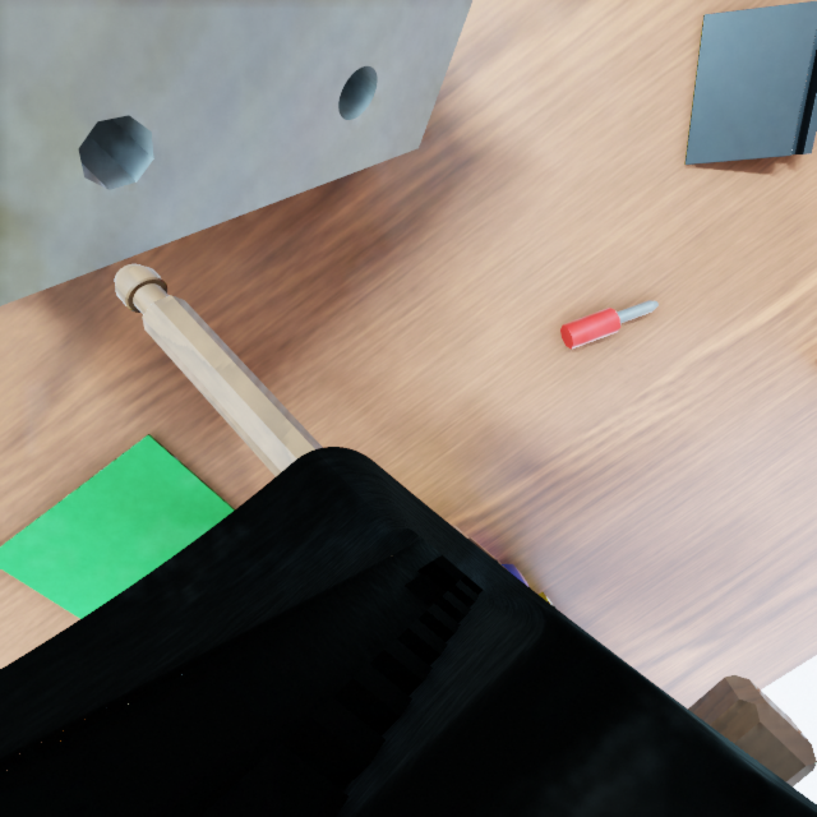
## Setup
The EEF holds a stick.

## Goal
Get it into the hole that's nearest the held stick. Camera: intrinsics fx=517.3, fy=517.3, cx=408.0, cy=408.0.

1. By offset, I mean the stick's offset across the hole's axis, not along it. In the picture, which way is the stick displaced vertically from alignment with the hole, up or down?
Down
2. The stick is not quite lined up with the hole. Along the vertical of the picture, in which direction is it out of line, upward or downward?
Downward
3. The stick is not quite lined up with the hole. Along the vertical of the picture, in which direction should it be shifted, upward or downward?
Upward
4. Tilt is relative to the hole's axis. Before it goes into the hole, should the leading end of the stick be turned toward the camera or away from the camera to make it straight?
toward
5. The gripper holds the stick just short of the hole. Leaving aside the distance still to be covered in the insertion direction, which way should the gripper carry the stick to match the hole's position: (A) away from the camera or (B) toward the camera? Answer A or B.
B
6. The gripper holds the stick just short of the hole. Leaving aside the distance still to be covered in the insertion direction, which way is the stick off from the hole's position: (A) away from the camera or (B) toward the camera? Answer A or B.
A
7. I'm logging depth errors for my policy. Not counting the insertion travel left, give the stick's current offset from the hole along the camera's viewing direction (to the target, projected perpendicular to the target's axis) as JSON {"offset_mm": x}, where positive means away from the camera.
{"offset_mm": 4.3}
